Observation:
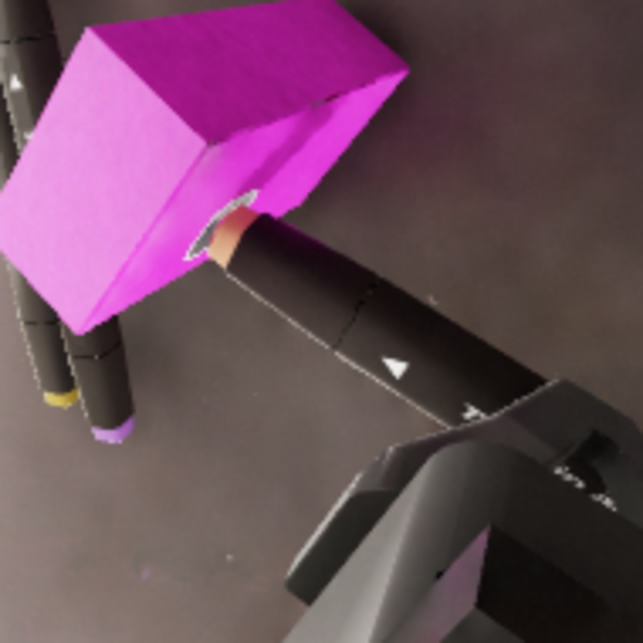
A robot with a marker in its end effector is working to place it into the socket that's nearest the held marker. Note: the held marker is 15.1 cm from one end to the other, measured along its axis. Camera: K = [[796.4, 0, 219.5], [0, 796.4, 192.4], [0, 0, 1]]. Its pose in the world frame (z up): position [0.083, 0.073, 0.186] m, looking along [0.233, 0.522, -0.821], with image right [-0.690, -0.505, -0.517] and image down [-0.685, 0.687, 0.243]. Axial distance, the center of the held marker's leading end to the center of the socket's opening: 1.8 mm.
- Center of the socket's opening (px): x=221, y=224
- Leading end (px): x=222, y=227
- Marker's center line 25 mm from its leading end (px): x=333, y=298
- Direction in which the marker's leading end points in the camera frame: [-0.82, -0.52, 0.23]
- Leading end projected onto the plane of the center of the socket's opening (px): x=216, y=221
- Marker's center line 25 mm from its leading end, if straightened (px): x=315, y=320
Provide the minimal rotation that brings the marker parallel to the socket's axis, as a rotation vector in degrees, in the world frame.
[0, 6, -10]
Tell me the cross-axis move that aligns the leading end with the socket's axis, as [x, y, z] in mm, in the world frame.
[0.0, 3.3, -5.4]
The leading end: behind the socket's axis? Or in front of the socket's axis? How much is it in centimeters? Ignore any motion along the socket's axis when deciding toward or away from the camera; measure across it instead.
Unclear from this view: somewhere between 0.9 cm in front and 0.6 cm behind. A closer look or another angle would help.
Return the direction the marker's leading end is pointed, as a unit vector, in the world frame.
[0.98, 0.18, 0.11]
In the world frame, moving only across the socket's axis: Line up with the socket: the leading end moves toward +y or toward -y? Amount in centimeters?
0.3 cm +y
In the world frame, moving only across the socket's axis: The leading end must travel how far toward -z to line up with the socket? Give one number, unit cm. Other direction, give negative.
0.5
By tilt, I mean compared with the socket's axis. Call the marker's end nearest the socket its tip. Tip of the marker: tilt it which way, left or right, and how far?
12° to the right
